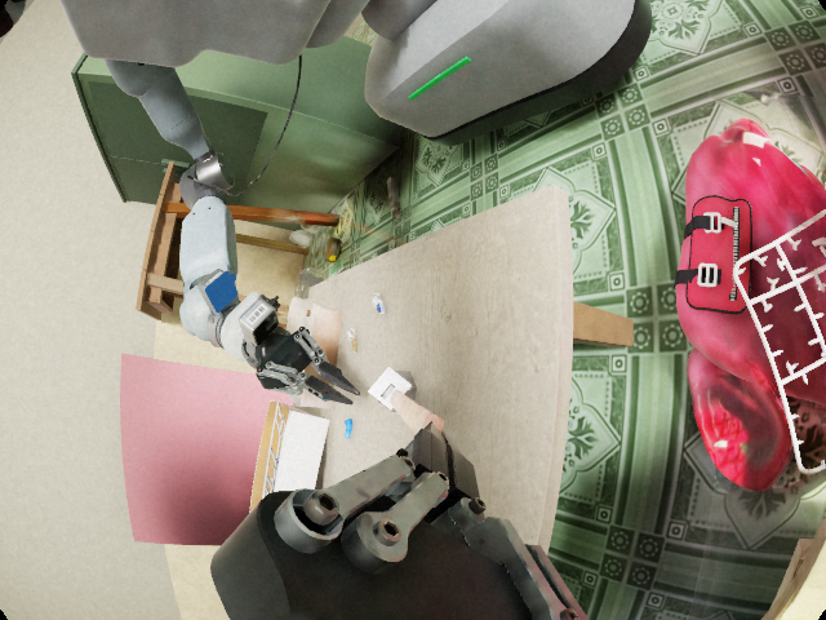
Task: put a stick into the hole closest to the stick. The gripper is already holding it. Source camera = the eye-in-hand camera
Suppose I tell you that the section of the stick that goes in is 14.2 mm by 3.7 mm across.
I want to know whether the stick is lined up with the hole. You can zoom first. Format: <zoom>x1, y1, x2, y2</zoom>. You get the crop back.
<zoom>330, 320, 460, 450</zoom>
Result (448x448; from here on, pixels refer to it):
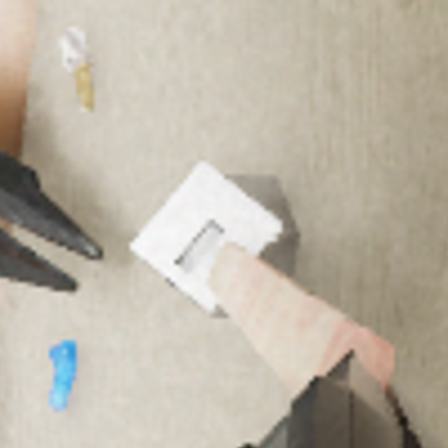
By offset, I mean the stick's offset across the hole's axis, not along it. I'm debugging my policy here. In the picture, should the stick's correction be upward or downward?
Upward
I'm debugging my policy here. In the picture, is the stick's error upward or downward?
Downward
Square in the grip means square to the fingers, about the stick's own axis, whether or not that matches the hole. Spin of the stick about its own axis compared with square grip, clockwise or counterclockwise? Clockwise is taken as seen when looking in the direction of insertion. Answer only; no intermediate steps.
Counterclockwise
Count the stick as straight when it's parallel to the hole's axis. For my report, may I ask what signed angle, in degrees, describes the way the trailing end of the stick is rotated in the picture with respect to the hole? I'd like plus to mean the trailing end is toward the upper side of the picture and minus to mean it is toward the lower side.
-12°
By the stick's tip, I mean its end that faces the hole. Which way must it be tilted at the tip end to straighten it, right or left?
right
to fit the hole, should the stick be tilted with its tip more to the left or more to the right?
right
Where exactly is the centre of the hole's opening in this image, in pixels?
[200, 246]
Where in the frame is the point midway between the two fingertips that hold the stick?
[352, 365]
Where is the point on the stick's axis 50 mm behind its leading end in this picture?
[242, 284]
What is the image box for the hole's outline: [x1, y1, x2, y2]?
[173, 217, 226, 275]
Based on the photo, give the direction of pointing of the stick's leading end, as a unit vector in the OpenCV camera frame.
[-0.15, 0.15, 0.98]
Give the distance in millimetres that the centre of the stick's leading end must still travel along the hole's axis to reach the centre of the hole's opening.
Hard to tell when looking along the axis: probably 0 to 26 mm. A look from the side would help.
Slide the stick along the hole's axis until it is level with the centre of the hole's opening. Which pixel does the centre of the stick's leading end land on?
[220, 264]
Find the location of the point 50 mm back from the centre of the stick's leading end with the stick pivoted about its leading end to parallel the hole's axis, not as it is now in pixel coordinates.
[222, 240]
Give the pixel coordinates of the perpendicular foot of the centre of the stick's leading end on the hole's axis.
[199, 245]
